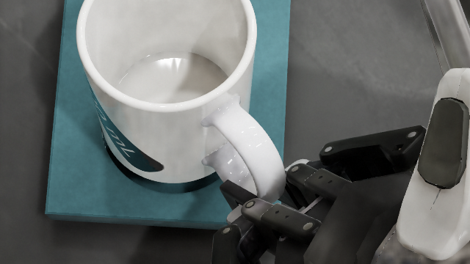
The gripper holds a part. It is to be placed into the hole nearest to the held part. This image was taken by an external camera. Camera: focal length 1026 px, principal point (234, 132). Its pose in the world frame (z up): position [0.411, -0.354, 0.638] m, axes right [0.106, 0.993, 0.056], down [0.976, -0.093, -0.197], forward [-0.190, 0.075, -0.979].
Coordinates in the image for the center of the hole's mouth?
(174, 121)

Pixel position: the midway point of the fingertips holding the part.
(246, 186)

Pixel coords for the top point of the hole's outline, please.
(175, 51)

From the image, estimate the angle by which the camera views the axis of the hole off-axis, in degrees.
11.9°

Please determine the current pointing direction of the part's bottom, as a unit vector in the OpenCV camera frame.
[-0.02, 0.38, 0.92]

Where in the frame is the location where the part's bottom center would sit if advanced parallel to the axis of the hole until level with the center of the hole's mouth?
(174, 120)

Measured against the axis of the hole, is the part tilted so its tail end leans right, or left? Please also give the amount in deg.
left, 2.2°

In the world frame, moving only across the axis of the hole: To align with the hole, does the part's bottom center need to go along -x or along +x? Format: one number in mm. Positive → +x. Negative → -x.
+0.9

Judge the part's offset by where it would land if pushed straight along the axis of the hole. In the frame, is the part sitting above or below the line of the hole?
Above

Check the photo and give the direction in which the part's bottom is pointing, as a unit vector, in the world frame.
[0.19, 0.02, -0.98]

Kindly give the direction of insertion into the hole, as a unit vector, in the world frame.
[0.00, 0.00, -1.00]

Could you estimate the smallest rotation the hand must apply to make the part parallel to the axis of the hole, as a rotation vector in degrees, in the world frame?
[-1, 11, 0]

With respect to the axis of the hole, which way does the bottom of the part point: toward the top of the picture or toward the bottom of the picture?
down

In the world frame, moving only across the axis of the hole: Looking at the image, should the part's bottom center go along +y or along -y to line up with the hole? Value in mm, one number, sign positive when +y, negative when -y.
-0.5
